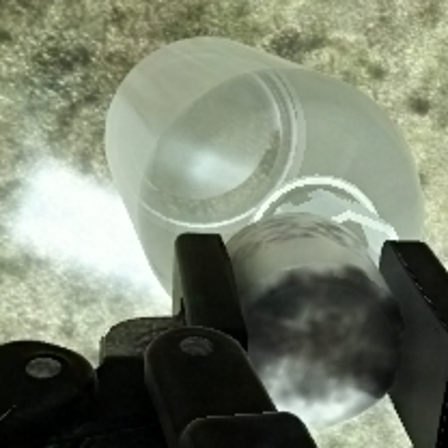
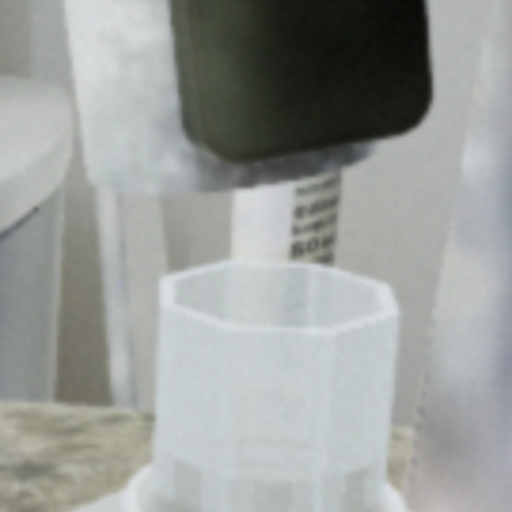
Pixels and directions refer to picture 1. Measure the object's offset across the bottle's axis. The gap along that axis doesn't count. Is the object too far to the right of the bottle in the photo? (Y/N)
N
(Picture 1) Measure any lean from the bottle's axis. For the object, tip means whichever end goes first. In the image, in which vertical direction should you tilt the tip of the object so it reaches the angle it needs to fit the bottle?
Down
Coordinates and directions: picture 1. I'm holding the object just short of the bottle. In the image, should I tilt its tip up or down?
Down
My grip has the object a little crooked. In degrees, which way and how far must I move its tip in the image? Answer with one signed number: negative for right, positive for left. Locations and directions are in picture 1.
4.3°
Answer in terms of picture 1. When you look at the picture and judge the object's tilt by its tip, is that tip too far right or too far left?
The tip is too far right.
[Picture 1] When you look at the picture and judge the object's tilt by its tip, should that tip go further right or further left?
The tip should go further left.
